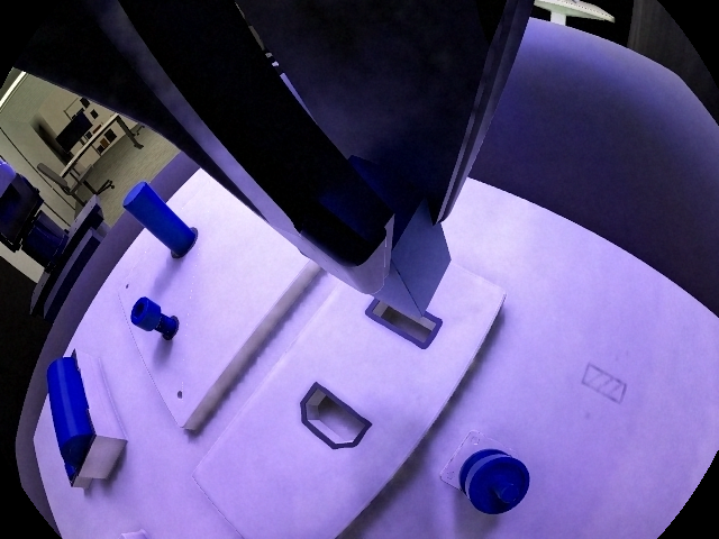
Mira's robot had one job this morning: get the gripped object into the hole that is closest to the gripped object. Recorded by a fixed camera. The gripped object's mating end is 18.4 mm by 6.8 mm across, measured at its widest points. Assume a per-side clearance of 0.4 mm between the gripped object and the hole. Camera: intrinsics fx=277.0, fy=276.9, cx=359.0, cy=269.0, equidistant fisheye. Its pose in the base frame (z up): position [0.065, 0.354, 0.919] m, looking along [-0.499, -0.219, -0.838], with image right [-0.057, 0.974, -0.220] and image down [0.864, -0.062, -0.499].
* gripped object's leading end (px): (375, 277)
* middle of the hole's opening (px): (403, 317)
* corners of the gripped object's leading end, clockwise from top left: (343, 242), (427, 285), (410, 317), (324, 270)
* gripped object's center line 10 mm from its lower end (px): (373, 256)
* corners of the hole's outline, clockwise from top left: (384, 293), (437, 322), (424, 343), (370, 311)
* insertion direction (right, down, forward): [0.22, 0.50, 0.84]
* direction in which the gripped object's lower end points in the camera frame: [0.08, 0.35, 0.94]
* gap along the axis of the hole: 34.8 mm
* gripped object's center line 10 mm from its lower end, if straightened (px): (364, 247)
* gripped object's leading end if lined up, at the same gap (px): (388, 254)
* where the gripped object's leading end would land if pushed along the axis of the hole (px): (395, 333)
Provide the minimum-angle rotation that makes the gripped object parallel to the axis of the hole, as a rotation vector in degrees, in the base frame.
[9, -10, 0]
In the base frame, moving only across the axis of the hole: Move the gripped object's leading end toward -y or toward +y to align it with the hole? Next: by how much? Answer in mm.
+y, 2.4 mm
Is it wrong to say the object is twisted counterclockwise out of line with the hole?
No
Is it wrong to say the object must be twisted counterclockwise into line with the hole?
Yes
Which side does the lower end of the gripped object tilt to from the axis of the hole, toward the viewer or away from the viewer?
away
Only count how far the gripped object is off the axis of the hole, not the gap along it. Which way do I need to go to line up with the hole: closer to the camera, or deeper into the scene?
Deeper into the scene.
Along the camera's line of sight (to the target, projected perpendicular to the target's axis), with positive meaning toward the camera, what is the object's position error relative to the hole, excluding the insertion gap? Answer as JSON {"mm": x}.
{"mm": 4.1}
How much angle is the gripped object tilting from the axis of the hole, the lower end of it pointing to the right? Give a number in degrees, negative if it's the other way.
-6
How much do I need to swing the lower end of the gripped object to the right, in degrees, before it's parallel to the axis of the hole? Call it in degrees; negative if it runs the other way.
6
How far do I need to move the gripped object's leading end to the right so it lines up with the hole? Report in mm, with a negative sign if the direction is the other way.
3.6
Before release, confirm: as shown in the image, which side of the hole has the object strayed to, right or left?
Left
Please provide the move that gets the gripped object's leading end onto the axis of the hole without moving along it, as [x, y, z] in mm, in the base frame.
[-4.9, 2.4, 0.0]
